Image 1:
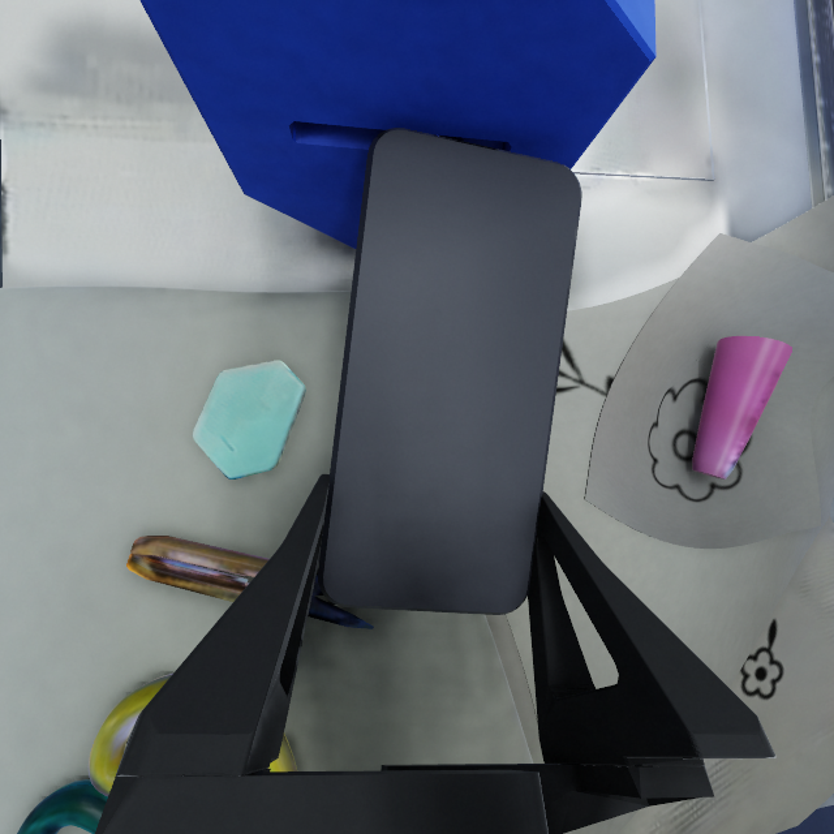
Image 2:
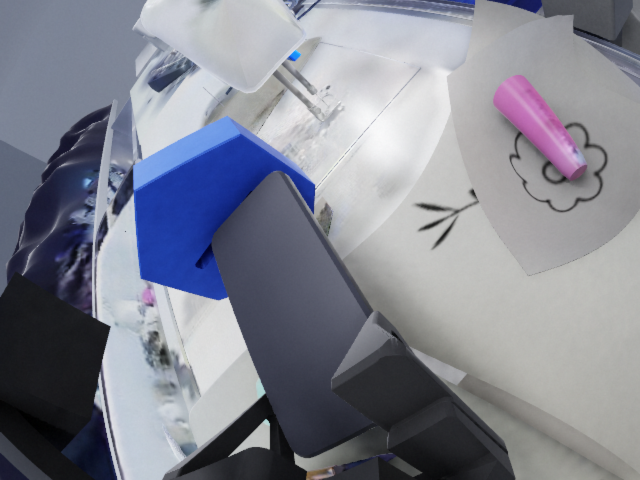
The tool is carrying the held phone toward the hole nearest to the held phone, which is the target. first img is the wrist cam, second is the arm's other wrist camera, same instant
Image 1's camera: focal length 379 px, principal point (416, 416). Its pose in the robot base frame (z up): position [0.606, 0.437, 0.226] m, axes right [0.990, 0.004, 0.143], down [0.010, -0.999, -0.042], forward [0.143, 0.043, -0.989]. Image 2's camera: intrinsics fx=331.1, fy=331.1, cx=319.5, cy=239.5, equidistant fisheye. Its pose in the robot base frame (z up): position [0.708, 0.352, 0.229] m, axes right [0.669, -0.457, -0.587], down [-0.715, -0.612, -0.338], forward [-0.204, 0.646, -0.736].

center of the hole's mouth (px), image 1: (403, 142)
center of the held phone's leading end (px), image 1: (480, 150)
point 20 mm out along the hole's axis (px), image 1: (403, 199)
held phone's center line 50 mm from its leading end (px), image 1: (462, 296)
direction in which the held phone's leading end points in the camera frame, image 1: [0.12, -0.99, -0.03]
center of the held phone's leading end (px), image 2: (243, 204)
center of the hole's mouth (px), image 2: (225, 231)
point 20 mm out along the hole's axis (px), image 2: (233, 249)
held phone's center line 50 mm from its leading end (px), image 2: (268, 259)
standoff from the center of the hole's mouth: 4 mm
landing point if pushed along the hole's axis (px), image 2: (242, 202)
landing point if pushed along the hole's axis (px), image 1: (480, 140)

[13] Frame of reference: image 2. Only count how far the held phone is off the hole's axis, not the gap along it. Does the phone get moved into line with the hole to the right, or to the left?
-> left

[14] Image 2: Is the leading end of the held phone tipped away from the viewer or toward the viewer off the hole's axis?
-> toward

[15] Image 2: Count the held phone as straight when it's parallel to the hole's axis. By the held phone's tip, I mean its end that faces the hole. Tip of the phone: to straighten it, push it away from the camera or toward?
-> Away

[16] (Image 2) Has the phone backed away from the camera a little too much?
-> No

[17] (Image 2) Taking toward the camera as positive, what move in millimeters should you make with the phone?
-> -18 mm

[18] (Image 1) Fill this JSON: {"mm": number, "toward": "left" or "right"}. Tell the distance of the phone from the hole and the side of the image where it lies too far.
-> {"mm": 27, "toward": "right"}

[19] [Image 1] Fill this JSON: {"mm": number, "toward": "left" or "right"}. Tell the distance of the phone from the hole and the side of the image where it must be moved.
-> {"mm": 27, "toward": "left"}
